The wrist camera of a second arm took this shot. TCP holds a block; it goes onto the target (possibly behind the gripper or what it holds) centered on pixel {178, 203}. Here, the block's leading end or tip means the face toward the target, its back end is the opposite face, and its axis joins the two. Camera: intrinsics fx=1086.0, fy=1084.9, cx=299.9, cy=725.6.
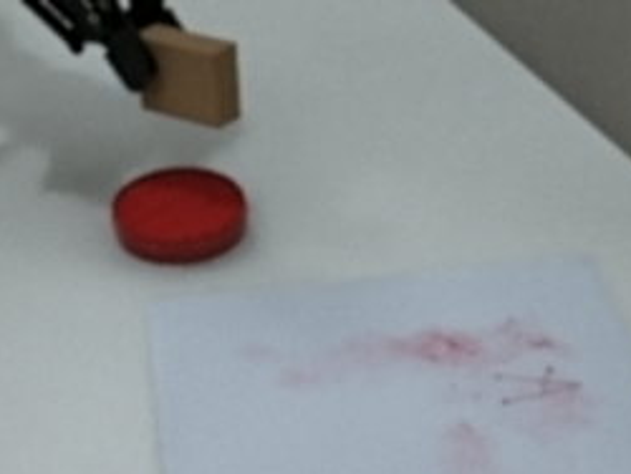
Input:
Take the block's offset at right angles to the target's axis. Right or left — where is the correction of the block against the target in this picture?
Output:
Left
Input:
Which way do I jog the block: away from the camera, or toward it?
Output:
toward
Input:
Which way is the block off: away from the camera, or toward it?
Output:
away
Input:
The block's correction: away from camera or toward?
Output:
Toward the camera.
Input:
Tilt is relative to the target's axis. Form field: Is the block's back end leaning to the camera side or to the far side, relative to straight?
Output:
The back end leans 6.3° to the far side.
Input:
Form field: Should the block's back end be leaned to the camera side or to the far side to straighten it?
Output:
The back end should be leaned 6.3° to the camera side.
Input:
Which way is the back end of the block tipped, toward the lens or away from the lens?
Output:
Away from the lens
